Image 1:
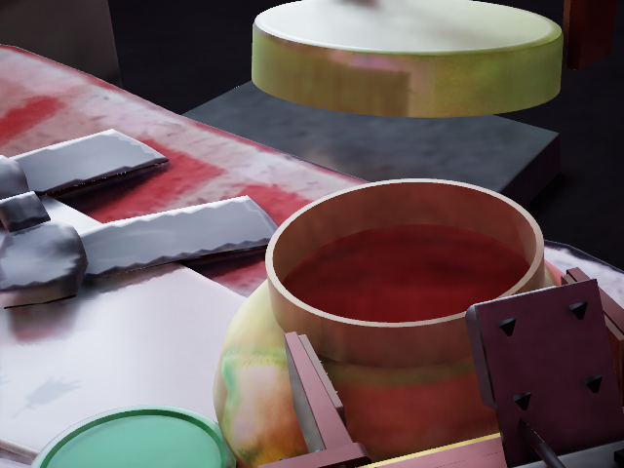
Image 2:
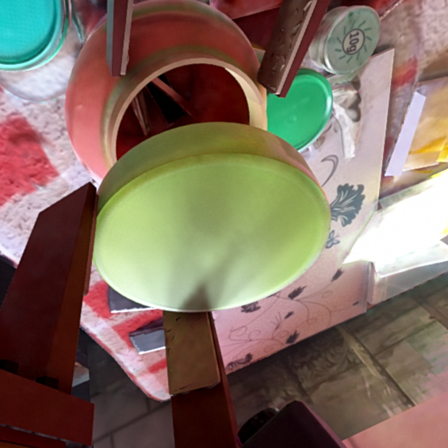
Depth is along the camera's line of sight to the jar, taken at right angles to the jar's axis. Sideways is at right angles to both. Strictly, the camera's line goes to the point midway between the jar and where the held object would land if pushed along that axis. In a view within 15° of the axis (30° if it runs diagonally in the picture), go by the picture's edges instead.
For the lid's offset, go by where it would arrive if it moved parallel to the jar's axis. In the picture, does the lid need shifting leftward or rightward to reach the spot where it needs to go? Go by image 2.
It needs shifting rightward.
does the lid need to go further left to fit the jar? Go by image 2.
no
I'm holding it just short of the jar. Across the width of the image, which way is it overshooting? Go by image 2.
To the left.
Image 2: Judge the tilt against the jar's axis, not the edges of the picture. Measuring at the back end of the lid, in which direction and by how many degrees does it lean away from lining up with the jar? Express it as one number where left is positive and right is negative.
+14°
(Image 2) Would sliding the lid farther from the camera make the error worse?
Yes
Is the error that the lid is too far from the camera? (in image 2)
Yes
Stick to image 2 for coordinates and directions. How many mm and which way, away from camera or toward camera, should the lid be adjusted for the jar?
4.3 mm toward the camera.
